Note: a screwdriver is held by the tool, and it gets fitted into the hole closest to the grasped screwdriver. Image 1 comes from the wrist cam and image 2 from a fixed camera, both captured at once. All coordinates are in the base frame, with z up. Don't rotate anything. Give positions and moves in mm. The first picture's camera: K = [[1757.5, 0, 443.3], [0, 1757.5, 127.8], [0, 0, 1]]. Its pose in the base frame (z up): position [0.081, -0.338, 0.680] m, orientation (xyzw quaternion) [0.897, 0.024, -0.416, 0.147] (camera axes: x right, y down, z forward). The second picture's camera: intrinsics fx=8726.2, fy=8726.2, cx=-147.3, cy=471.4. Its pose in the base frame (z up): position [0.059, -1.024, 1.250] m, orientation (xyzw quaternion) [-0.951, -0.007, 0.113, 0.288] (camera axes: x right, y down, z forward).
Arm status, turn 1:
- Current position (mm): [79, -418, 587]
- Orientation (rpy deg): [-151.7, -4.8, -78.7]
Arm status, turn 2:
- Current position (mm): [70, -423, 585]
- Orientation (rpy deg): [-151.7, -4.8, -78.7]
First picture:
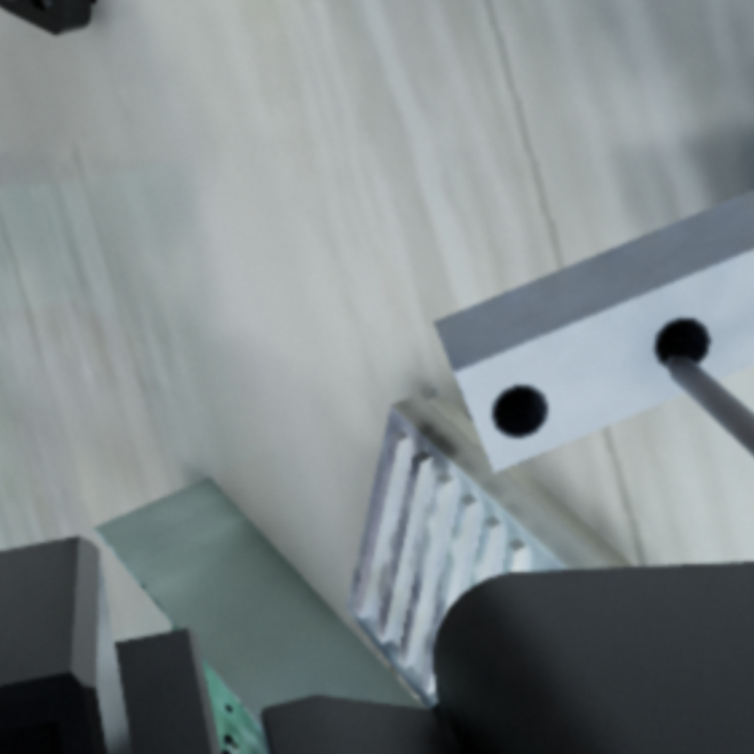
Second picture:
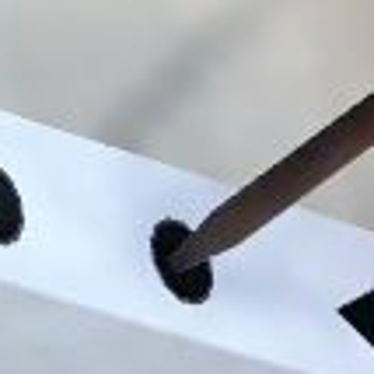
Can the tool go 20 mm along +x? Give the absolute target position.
[90, -423, 585]
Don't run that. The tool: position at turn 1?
[79, -418, 587]
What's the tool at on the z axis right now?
585 mm
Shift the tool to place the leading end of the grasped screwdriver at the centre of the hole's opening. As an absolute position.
[71, -421, 583]
